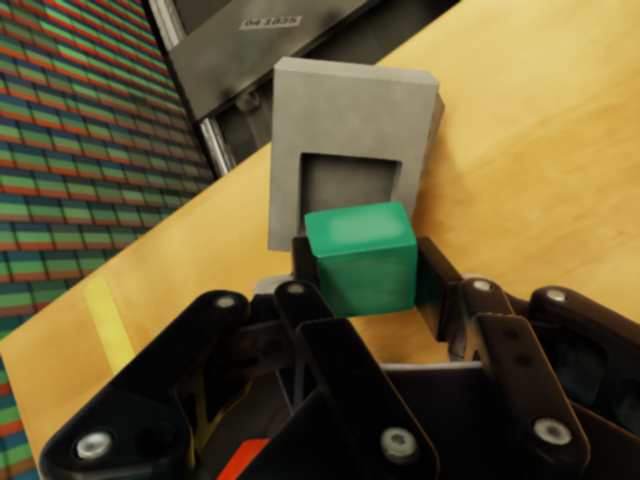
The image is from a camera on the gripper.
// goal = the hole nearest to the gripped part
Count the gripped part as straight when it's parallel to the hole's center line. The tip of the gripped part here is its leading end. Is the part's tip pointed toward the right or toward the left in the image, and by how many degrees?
Toward the left, 7°

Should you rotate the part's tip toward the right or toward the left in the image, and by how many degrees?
Toward the right, 7°

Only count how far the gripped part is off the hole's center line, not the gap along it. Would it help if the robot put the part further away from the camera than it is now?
No

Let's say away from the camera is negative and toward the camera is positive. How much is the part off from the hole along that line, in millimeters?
-11 mm

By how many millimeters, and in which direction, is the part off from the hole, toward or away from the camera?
11 mm away from the camera

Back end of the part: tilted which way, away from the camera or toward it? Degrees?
Away from the camera, 13°

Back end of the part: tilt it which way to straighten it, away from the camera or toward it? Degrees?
Toward the camera, 13°

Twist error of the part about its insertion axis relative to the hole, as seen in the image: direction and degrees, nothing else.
counterclockwise 10°

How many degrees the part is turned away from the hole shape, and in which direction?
10° counterclockwise

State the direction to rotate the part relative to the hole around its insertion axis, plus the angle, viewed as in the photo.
clockwise, 10°

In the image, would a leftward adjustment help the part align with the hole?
Yes

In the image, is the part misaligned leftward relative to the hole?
No

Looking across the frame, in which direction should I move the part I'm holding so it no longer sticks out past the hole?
To the left.
